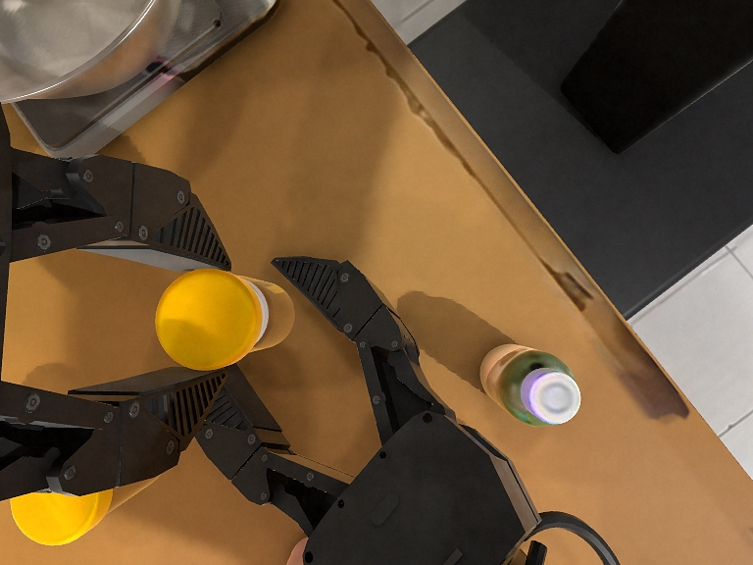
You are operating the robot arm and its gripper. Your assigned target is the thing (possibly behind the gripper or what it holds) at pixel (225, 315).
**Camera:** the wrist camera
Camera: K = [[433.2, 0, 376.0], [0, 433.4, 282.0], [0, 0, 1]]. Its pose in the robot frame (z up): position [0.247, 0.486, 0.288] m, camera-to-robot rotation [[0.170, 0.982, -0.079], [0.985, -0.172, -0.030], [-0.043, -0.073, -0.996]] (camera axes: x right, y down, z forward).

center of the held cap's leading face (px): (215, 318)
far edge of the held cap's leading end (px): (166, 319)
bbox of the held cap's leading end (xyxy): [166, 270, 263, 368]
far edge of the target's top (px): (186, 315)
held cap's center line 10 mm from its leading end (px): (206, 318)
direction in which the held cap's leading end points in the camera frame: [0.01, 0.09, 1.00]
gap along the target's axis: 13.1 mm
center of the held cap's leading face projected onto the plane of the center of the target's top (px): (226, 318)
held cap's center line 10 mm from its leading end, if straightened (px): (205, 319)

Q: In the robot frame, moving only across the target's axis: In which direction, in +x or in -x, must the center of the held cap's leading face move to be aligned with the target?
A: -x

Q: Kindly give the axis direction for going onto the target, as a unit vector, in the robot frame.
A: [0.00, 0.00, -1.00]

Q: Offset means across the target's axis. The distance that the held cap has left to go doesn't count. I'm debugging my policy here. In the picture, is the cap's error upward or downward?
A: Downward

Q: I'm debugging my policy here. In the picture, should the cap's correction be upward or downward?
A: Upward

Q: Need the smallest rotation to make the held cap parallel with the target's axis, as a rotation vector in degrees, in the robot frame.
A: [2, 1, 0]
